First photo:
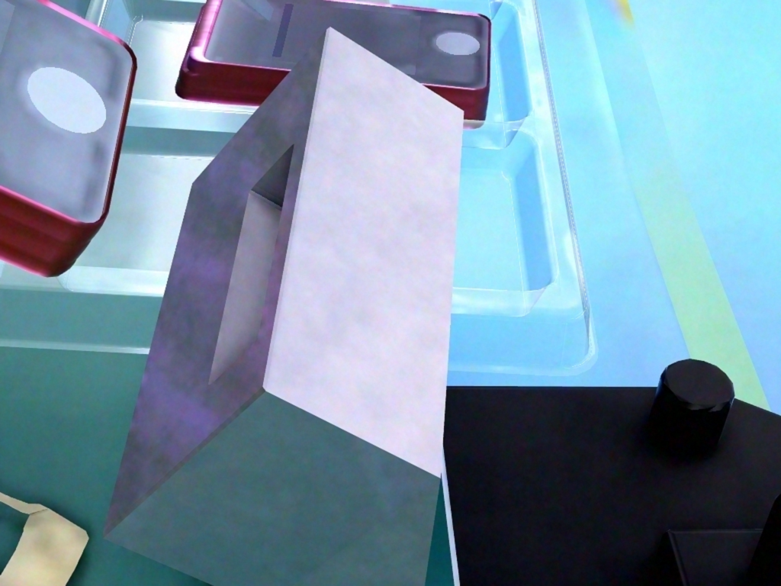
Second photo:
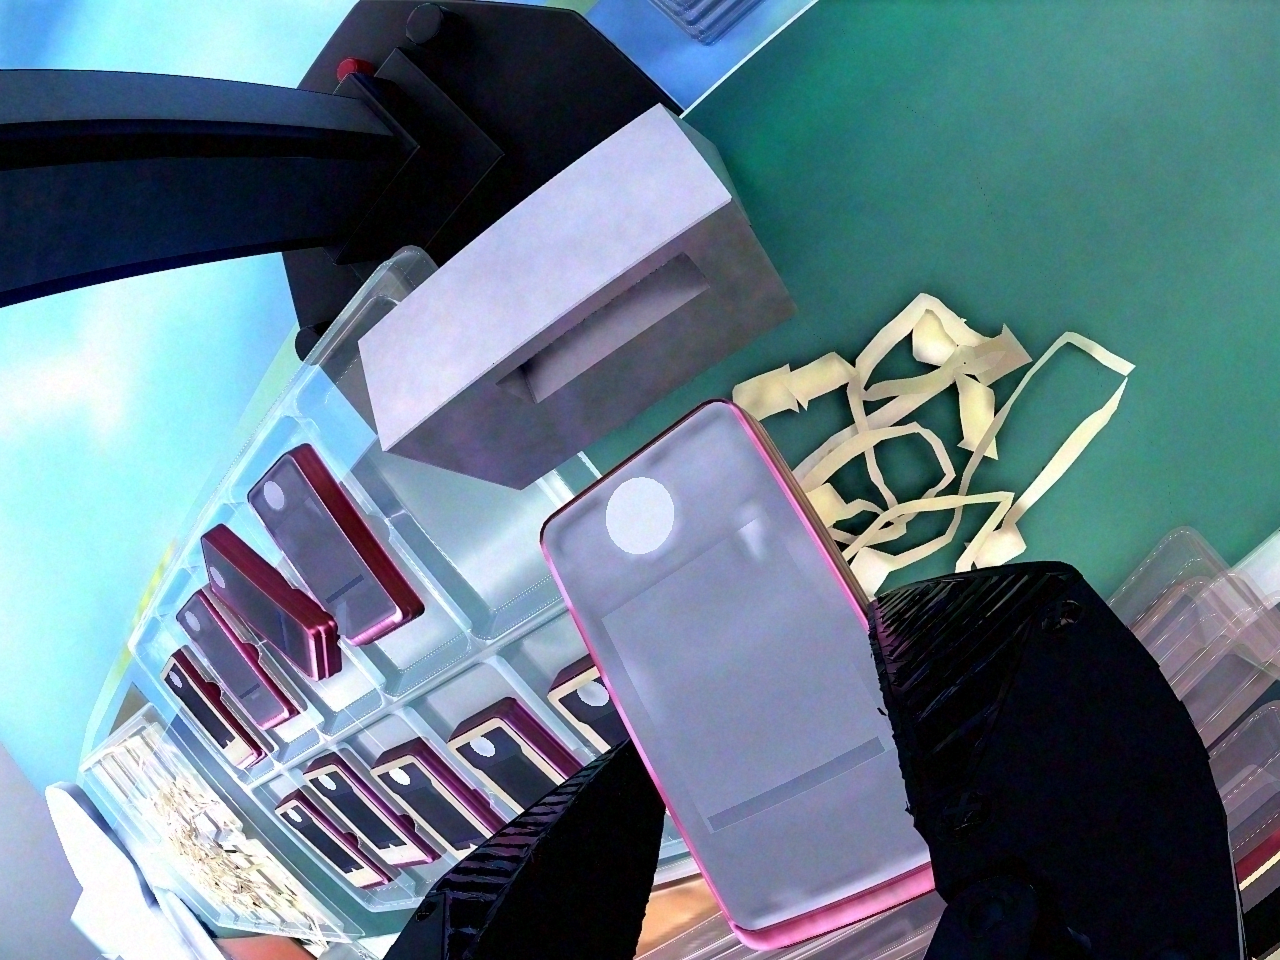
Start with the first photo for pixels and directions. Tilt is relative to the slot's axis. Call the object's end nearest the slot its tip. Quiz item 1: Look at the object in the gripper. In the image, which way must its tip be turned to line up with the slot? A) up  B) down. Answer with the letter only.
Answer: B

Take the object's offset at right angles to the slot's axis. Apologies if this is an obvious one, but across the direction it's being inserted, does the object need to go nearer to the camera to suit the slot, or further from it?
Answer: nearer

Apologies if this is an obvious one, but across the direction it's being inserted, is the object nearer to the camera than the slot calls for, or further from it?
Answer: further

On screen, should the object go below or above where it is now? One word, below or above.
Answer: below

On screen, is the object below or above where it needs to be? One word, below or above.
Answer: above

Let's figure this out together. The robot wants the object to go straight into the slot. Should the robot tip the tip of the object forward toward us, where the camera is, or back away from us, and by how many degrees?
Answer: Forward toward us, 2 degrees.

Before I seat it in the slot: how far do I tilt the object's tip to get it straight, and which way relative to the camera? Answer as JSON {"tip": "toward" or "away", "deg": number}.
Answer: {"tip": "toward", "deg": 2}
